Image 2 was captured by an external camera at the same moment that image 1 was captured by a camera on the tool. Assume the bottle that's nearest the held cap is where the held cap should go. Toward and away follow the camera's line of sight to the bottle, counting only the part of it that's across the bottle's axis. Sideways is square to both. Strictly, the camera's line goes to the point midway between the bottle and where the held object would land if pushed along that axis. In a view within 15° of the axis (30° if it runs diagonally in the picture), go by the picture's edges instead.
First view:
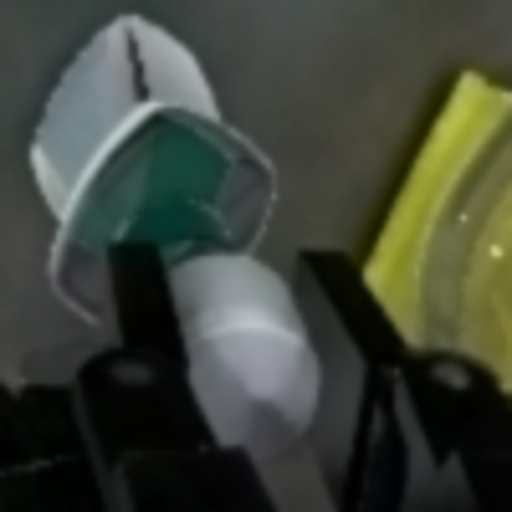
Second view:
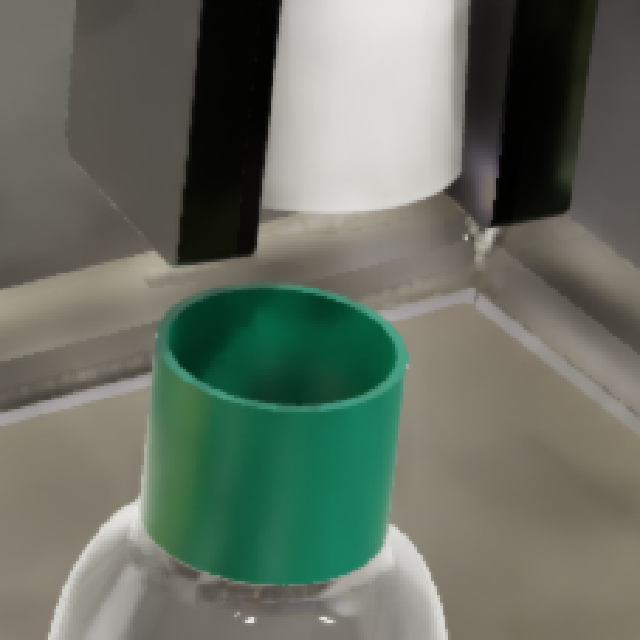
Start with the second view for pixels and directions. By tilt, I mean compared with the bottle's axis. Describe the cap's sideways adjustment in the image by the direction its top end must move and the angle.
Right, 3.8°

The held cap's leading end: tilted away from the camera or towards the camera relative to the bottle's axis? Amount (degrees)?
6.2° towards

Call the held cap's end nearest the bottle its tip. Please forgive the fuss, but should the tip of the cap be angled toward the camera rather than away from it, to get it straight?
No

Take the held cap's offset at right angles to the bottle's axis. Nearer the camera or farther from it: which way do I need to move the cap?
Farther from it.
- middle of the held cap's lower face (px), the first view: (216, 324)
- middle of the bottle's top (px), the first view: (189, 294)
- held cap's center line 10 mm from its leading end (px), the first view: (228, 362)
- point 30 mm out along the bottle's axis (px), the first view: (224, 380)
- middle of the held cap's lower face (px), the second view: (316, 158)
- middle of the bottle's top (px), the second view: (281, 346)
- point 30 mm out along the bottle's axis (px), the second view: (317, 13)
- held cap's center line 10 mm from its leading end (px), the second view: (321, 38)
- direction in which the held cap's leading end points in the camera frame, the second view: [-0.02, 0.91, 0.42]
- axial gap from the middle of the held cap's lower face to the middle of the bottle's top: 19.0 mm
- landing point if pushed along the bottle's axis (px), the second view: (294, 367)
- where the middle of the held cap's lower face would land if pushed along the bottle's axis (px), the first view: (194, 275)

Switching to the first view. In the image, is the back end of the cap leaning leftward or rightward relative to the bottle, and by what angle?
Leftward, 2.9°

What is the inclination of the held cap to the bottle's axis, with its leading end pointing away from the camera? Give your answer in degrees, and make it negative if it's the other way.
-6.7
